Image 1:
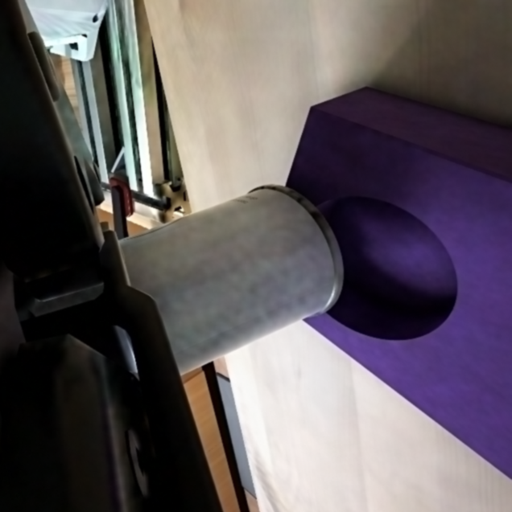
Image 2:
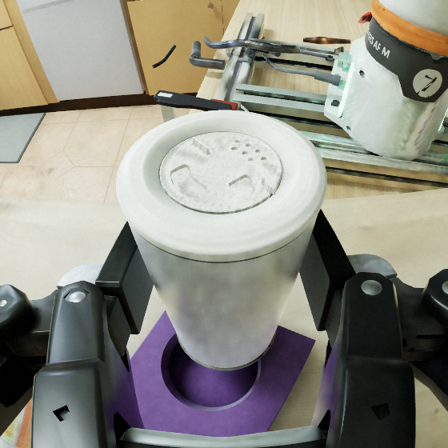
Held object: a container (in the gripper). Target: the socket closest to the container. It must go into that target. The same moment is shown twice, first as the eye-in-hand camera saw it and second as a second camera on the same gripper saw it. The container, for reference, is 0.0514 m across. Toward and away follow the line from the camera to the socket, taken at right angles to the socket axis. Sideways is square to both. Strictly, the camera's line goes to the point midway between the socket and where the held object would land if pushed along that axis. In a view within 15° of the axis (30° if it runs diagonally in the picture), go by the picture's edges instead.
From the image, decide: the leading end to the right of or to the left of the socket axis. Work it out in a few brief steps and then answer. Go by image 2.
Leading end at [226, 324], socket at [210, 365]
Gap along the axis ≈ 9.4 mm
Pushed straight in, it lands at [226, 326]
Its miss has a component of 16.6 px to the right
Scale that way ≈ 1.9 px/mm
Offset = 16.6 / 1.9 = 8.7 mm
=> Right

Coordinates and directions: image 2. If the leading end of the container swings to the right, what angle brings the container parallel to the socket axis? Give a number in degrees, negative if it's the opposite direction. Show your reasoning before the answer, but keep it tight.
Leading end at [226, 324]
50 mm back along its center line: [224, 281]
If it were straight, that would be at [222, 302]
The difference has a component of 2.5 px to the right
At about 2.71 px/mm, that's 2.5 / 2.71 = 0.9 mm
Its rear end leans asin(0.9 / 50) = 1° that way, so its leading end points to the left
=> 1

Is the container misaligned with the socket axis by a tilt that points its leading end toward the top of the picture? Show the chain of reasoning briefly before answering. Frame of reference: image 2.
Leading end at [226, 324]
50 mm back along its center line: [224, 281]
If it were straight, that would be at [222, 302]
The difference has a component of 20.9 px toward the top of the picture
At about 2.5 px/mm, that's 20.9 / 2.5 = 8.4 mm
Its rear end leans asin(8.4 / 50) = 10° that way, so its leading end points toward the bottom of the picture
=> No

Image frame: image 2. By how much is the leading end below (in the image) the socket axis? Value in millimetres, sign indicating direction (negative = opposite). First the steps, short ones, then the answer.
Leading end at [226, 324], socket at [210, 365]
Gap along the axis ≈ 9.4 mm
Pushed straight in, it lands at [226, 326]
Its miss has a component of 38.0 px toward the top of the picture
Scale that way ≈ 1.75 px/mm
Offset = 38.0 / 1.75 = 21.7 mm
=> -21.7
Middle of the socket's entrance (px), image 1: [361, 270]
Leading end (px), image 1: [284, 250]
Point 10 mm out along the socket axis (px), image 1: [343, 281]
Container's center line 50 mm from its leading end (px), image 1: [166, 298]
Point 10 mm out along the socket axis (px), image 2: [208, 364]
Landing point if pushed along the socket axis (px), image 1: [300, 241]

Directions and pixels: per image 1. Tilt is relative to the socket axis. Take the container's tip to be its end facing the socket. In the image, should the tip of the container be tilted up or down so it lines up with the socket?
up

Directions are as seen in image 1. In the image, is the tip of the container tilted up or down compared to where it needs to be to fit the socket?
down
